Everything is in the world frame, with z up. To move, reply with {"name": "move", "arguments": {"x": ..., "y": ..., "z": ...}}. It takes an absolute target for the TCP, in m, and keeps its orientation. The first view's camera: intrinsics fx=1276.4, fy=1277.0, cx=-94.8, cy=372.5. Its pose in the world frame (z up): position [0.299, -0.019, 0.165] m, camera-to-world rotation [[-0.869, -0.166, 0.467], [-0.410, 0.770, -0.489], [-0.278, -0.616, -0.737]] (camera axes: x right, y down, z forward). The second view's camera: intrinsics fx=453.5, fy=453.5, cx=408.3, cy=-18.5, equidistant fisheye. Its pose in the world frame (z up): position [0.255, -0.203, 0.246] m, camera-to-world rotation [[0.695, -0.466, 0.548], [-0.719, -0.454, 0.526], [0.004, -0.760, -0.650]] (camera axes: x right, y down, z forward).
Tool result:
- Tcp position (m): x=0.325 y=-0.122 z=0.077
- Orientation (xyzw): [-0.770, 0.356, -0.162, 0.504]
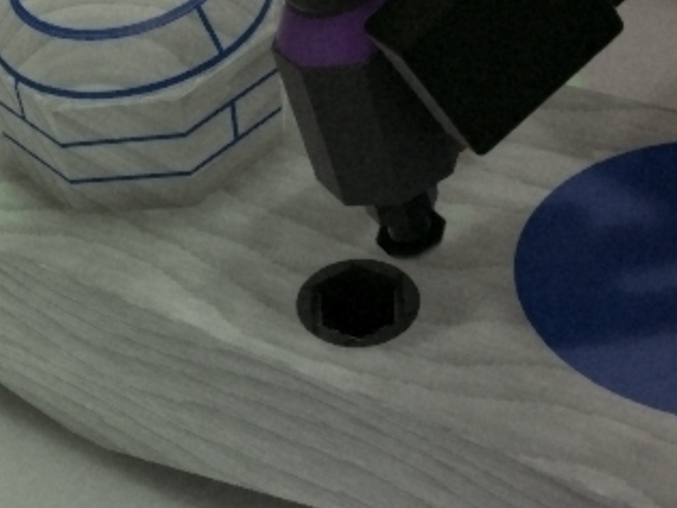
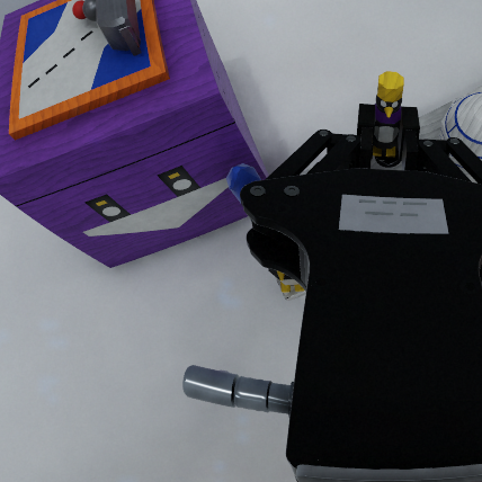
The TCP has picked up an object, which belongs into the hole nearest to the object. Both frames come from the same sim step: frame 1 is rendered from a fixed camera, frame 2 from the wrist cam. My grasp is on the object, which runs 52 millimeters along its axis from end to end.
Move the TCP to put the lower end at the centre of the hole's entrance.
{"name": "move", "arguments": {"x": 0.331, "y": -0.120, "z": 0.068}}
